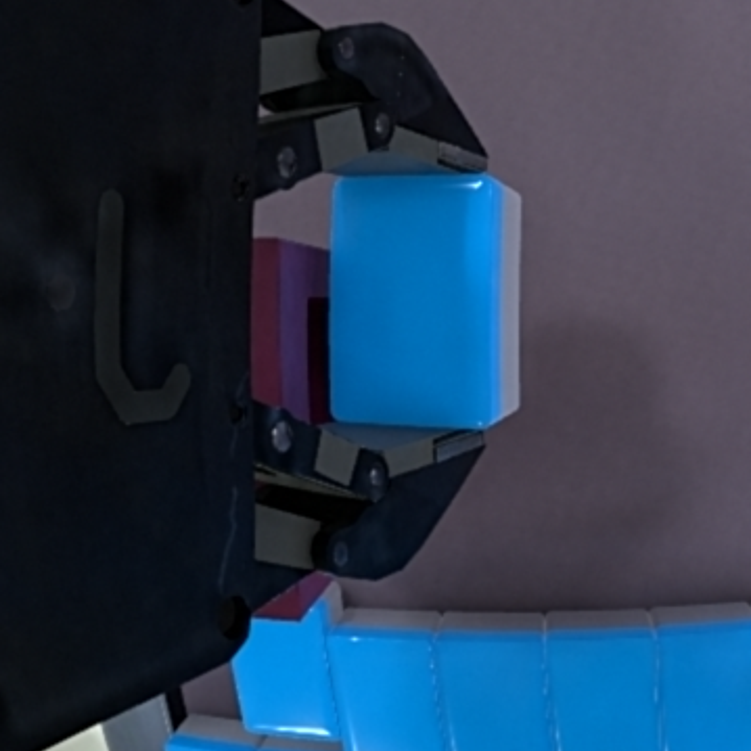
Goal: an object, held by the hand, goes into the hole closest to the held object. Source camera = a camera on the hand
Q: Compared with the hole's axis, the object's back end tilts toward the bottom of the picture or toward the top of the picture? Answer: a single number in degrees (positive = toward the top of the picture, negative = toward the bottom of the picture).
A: -1
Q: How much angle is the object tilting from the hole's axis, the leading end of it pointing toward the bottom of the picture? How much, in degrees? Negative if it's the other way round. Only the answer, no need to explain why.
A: -1
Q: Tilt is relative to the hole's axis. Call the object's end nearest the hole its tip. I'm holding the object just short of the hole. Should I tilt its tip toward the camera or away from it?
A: Toward the camera.
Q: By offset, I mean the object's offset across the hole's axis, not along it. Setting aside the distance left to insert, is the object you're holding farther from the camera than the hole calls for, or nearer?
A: Nearer
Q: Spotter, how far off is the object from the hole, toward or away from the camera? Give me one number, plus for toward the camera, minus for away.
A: +3 mm
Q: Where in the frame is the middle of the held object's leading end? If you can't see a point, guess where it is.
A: (353, 299)
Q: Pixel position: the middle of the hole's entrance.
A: (328, 414)
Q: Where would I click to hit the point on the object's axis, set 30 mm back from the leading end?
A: (477, 301)
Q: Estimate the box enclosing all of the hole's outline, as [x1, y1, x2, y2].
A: [306, 296, 351, 544]
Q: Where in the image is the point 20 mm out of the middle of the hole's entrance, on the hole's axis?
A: (411, 416)
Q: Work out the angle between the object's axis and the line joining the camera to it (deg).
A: 65 deg
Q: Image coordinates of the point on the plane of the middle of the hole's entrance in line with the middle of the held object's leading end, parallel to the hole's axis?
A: (324, 299)
